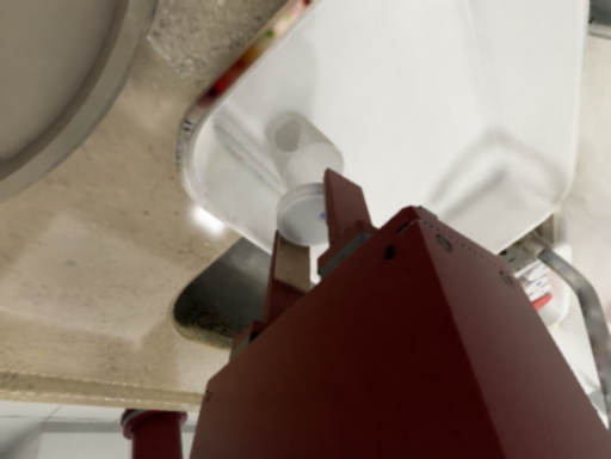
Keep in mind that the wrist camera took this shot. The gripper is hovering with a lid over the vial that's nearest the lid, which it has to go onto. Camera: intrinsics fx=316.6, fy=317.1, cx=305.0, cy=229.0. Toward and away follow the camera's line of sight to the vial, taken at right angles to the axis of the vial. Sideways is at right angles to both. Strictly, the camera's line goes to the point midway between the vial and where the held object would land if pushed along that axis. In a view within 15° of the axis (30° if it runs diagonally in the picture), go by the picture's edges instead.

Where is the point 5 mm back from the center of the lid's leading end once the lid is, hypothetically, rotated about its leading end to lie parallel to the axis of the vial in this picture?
(315, 216)

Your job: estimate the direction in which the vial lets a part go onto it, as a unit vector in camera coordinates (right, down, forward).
[-0.35, -0.63, 0.69]

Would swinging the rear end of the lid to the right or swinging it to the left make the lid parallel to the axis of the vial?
Right

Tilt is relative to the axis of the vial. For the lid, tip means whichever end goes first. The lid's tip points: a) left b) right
b

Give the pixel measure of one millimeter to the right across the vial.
1.7

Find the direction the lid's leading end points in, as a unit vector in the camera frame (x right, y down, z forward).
[-0.08, -0.73, 0.68]

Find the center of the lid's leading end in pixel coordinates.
(312, 211)

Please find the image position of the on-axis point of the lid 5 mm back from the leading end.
(313, 217)

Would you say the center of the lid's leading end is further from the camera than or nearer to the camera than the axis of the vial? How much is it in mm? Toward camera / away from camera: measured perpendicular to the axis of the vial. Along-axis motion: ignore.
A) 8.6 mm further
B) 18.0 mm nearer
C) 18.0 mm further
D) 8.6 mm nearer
A

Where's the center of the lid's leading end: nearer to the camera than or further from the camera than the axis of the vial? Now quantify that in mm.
Further, 8.6 mm

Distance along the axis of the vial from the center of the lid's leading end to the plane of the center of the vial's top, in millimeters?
17.4 mm

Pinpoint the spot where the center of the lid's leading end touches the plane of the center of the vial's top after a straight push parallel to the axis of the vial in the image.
(302, 195)

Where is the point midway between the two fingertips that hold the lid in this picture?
(315, 211)

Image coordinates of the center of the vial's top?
(315, 173)

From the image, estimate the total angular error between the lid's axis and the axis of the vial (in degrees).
17°
